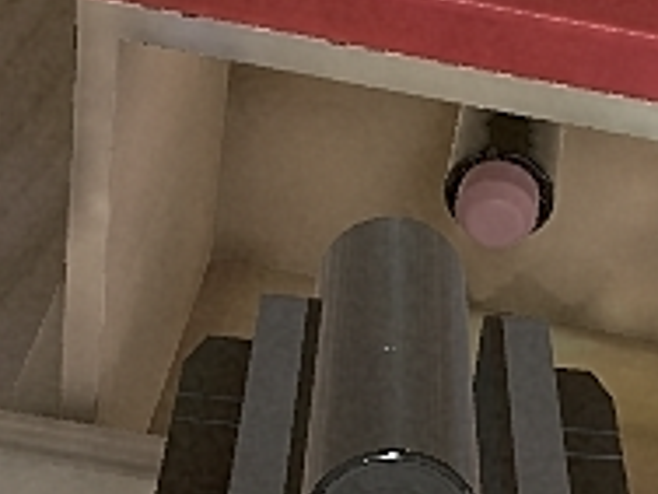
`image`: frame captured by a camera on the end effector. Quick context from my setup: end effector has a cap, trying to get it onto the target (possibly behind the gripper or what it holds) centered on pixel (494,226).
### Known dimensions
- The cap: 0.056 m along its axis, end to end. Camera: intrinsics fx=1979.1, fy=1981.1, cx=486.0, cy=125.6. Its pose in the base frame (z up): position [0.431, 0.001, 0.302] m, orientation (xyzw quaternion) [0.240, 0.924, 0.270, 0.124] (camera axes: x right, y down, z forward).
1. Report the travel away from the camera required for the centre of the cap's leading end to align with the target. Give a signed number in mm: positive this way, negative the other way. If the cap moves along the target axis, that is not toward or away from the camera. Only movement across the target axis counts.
+9.5

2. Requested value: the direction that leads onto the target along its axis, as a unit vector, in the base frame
[0.00, 0.00, -1.00]

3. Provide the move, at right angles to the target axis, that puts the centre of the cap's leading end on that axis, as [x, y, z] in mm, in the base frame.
[-3.0, 15.0, 0.0]

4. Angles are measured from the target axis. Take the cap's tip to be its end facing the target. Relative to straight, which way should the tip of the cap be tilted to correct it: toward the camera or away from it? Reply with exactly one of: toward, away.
toward

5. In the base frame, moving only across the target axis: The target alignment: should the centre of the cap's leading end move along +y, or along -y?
+y
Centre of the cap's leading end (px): [391, 283]
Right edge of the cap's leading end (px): [464, 294]
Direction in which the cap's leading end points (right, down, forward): [-0.05, -0.36, 0.93]
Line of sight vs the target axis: 37°
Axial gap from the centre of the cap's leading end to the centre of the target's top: 28.2 mm
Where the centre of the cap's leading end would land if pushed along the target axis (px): [419, 155]
